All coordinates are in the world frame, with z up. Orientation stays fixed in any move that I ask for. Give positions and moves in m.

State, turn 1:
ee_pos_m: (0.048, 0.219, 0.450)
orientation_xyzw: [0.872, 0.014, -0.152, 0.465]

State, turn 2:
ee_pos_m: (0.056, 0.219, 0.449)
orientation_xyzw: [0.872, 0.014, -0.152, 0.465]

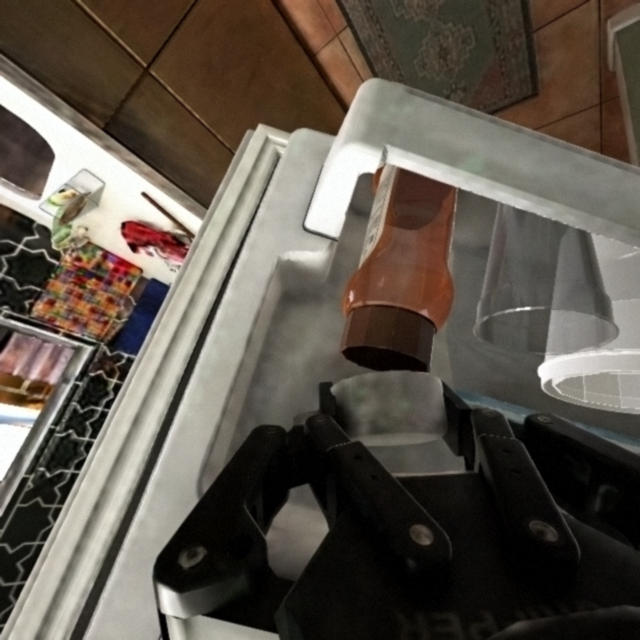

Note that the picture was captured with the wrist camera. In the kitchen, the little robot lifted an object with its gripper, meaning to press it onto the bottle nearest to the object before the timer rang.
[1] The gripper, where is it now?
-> (0.056, 0.219, 0.449)
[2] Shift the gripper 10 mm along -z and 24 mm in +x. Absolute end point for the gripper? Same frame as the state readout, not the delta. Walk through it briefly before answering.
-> Now at (0.056, 0.219, 0.449)
Move by (0.024, 0.000, -0.010)
x: 0.056 + 0.024 = 0.080
y: 0.219 + 0.000 = 0.219
z: 0.449 - 0.010 = 0.439
Answer: (0.080, 0.219, 0.439)
